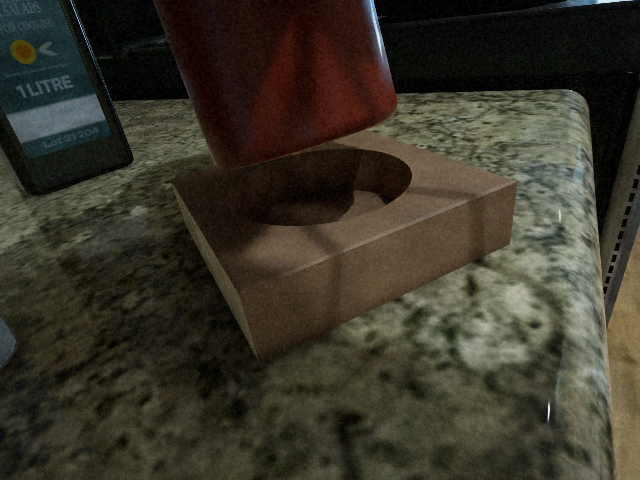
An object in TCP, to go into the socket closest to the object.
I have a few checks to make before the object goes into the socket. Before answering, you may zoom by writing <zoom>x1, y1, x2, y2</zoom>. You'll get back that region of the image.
<zoom>150, 0, 520, 370</zoom>
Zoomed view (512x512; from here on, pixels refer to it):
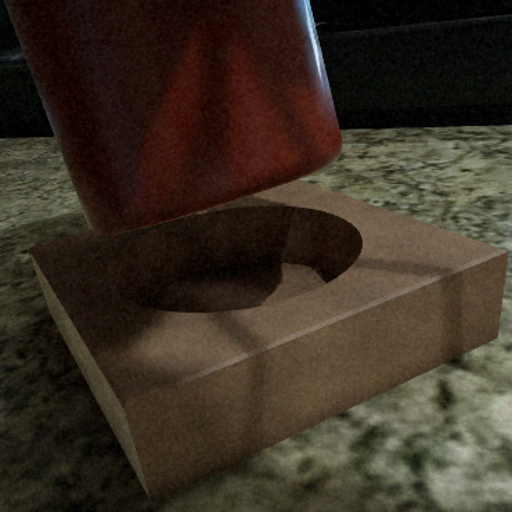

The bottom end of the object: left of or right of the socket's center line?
Left

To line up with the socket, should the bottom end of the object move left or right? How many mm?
Right, 2 mm

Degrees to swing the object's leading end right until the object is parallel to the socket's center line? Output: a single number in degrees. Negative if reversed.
-9

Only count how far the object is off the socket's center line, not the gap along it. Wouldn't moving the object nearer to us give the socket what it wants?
Yes

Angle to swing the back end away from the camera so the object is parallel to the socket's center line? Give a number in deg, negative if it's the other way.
-14

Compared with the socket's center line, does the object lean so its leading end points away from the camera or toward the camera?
Toward

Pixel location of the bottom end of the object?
x=218, y=198

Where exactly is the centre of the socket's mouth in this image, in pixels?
x=232, y=249

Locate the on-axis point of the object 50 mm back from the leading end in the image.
x=159, y=5

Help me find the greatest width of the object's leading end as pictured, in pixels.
252 px

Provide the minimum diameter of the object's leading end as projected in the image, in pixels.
13 px

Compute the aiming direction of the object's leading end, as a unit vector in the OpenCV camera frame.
[0.29, 0.92, 0.28]

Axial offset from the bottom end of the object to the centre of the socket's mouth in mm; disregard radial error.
14 mm

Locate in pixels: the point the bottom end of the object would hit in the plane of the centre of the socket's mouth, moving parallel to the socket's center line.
x=226, y=246
